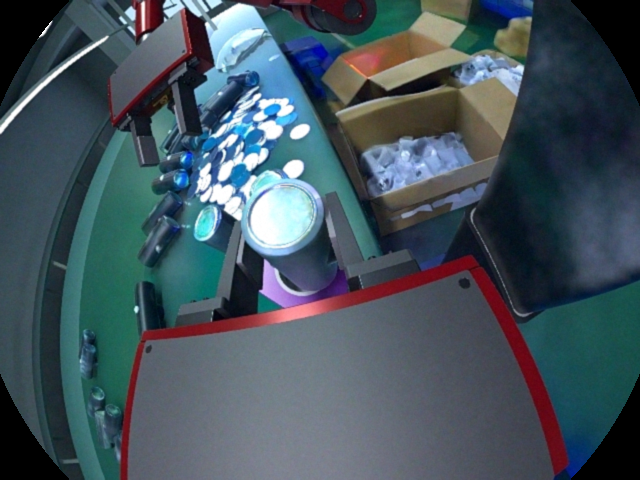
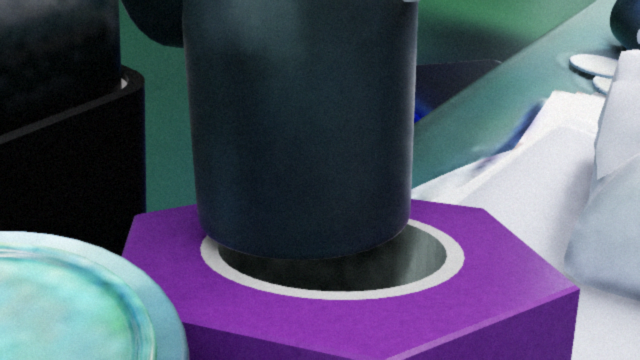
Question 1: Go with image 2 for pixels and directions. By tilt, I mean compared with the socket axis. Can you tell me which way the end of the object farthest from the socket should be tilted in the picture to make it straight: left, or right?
Right

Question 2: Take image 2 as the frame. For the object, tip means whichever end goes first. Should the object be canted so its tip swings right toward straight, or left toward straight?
Left

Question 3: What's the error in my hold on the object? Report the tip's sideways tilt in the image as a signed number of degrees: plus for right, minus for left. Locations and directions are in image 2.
2.2°

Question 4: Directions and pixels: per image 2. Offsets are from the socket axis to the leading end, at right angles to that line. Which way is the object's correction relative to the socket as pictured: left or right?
Right

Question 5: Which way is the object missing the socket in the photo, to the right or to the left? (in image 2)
It's missing it to the left.

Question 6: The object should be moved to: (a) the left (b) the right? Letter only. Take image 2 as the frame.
b

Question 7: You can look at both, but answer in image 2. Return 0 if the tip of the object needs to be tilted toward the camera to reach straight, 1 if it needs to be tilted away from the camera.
0

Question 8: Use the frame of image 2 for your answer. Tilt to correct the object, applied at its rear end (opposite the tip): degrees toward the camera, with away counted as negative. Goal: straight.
-7.1°

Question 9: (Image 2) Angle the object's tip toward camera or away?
toward

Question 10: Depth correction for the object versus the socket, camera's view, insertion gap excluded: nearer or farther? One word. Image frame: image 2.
nearer
